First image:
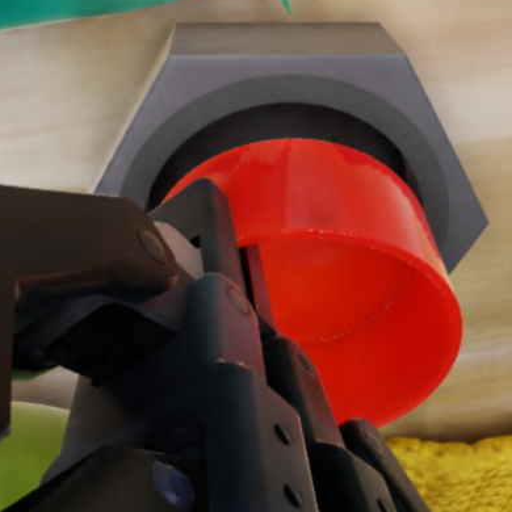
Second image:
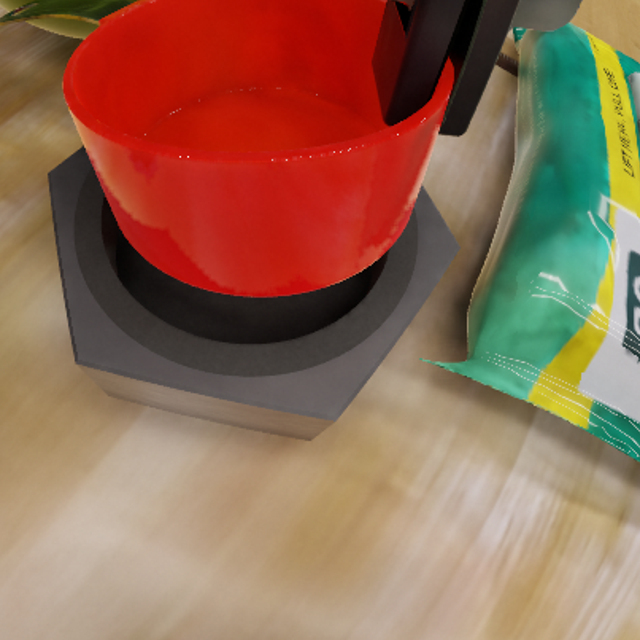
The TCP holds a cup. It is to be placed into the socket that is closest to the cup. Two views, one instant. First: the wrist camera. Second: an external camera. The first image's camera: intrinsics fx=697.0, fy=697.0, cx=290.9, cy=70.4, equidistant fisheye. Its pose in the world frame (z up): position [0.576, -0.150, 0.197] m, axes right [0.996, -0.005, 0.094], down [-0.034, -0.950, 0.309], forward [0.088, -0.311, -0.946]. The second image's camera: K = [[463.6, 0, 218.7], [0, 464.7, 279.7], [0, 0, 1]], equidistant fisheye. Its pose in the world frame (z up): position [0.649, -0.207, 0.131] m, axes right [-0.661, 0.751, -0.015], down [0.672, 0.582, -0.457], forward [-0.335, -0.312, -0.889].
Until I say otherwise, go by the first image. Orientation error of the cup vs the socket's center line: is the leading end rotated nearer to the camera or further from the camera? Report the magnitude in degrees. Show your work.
Leading end at (288, 252)
20 mm back along its center line: (292, 308)
If it were straight, that would be at (296, 299)
The difference has a component of 9.5 px further from the camera
At about 3.38 px/mm, that's 9.5 / 3.38 = 2.8 mm
Its rear end leans asin(2.8 / 20) = 8° that way, so its leading end points nearer to the camera
Answer: Nearer, 8°
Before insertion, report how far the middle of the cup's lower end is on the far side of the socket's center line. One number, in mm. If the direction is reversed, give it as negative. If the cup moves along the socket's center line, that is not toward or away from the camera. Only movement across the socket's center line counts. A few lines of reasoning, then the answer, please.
The first image: leading end at (288, 252), socket at (285, 234)
The second image: leading end at (262, 172), socket at (247, 202)
Let g be the gap along the axis, d the offset away from the first image's camera, and s the offset to the right in the first image
s ≈ 0.0 mm
In the first image it looks 4.6 mm out along the axis: 0.53 g + 0.85 d = 4.6
In the second image it looks 3.0 mm across the axis (right is positive): -0.87 d - 0.49 s = 3.0
Solving: g = 14.2 mm, d = -3.4 mm
Answer: -3.4
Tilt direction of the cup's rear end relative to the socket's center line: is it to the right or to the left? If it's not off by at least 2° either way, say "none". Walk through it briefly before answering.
Leading end at (288, 252)
20 mm back along its center line: (292, 308)
If it were straight, that would be at (296, 299)
The difference has a component of 5.2 px to the left
At about 4.34 px/mm, that's 5.2 / 4.34 = 1.2 mm
Its rear end leans asin(1.2 / 20) = 3° that way, so its leading end points to the right
Answer: Left
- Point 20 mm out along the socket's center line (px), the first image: (292, 276)
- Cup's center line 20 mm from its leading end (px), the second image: (259, 101)
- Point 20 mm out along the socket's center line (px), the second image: (251, 150)
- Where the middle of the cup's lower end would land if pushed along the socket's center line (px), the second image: (259, 208)
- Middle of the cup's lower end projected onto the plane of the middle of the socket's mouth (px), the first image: (283, 224)
